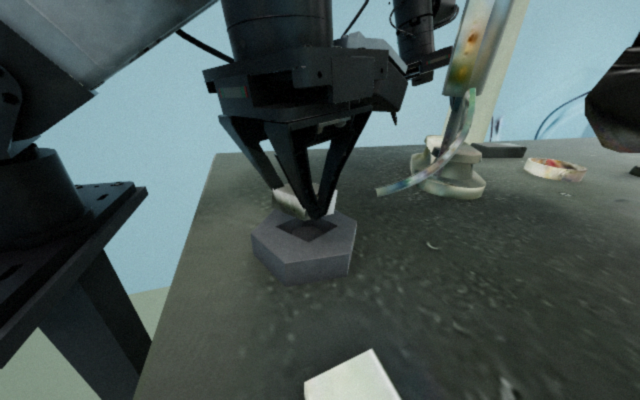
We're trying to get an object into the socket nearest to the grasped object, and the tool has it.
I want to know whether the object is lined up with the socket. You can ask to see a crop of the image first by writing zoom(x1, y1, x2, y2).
zoom(250, 170, 380, 300)
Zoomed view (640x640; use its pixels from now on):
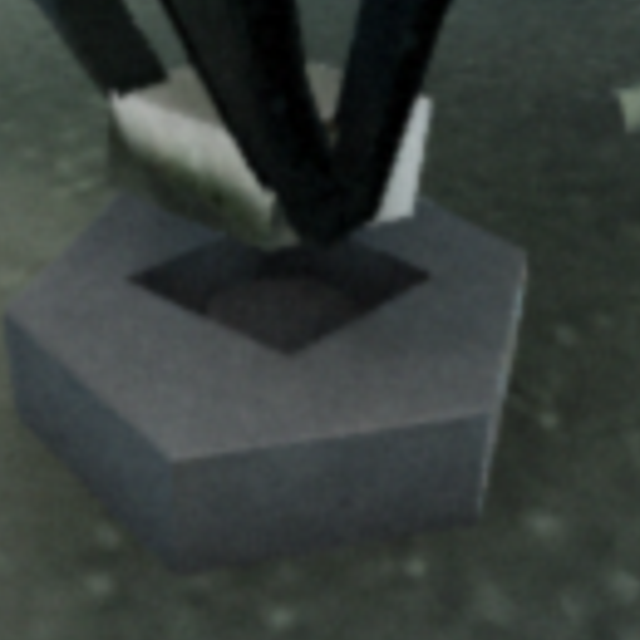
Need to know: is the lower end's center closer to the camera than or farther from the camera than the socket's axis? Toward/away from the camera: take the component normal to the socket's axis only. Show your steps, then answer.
Lower end at x=261, y=199, socket at x=281, y=277
Gap along the axis ≈ 19.5 mm
Pushed straight in, it lands at x=261, y=297
Its miss has a component of 19.5 px closer to the camera
Scale that way ≈ 3.19 px/mm
Offset = 19.5 / 3.19 = 6.1 mm
=> closer
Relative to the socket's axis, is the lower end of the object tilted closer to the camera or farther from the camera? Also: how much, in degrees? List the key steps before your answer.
If it were straight, the object would be seen about 61° from end-on
It's seen about 69° from end-on
Its top leans 69 - 61 = 8° farther from the camera, so its lower end points closer to the camera
=> 8 degrees closer
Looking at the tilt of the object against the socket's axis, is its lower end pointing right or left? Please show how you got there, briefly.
Lower end at x=261, y=199
10 mm back along its center line: x=268, y=143
If it were straight, that would be at x=261, y=146
The difference has a component of 6.9 px right
At about 6.15 px/mm, that's 6.9 / 6.15 = 1.1 mm
Its top leans asin(1.1 / 10) = 6° that way, so its lower end points left
=> left
